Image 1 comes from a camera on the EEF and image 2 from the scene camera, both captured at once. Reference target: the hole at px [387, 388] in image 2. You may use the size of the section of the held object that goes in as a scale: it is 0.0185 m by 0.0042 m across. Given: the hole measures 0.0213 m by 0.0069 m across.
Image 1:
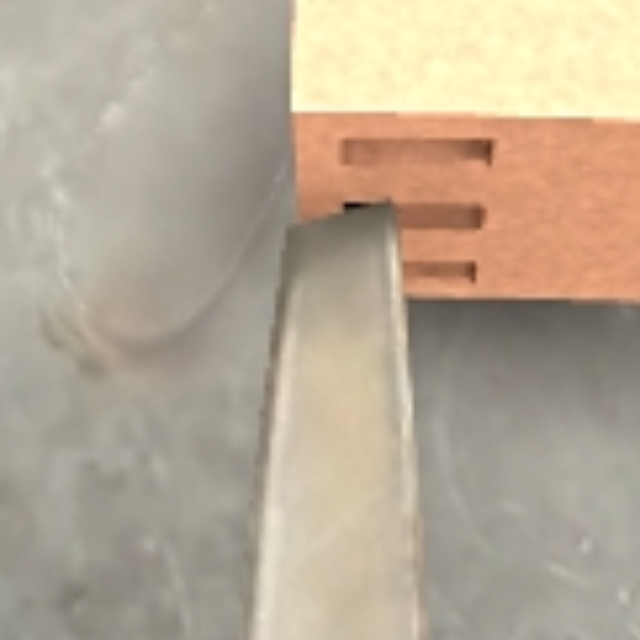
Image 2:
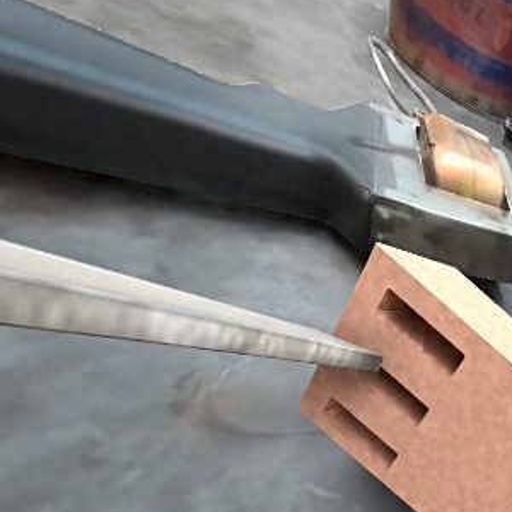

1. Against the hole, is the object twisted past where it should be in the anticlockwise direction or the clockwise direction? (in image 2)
anticlockwise
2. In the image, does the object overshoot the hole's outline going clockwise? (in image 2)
No.
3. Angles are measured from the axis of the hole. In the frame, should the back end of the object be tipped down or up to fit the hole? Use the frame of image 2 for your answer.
down
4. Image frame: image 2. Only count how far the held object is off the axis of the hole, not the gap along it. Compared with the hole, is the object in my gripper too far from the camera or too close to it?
It's too far from the camera.
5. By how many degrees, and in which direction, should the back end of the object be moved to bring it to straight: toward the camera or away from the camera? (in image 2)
11.8°, away from the camera
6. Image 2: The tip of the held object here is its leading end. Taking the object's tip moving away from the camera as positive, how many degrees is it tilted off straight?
11.8°
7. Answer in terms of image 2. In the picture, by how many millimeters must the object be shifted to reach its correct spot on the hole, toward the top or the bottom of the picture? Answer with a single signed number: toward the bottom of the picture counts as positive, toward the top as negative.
+9.5 mm
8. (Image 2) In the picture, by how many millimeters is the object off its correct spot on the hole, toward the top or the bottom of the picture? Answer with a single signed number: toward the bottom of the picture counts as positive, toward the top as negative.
-9.5 mm
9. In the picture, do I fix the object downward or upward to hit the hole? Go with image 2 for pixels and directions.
Fix it downward in the picture.
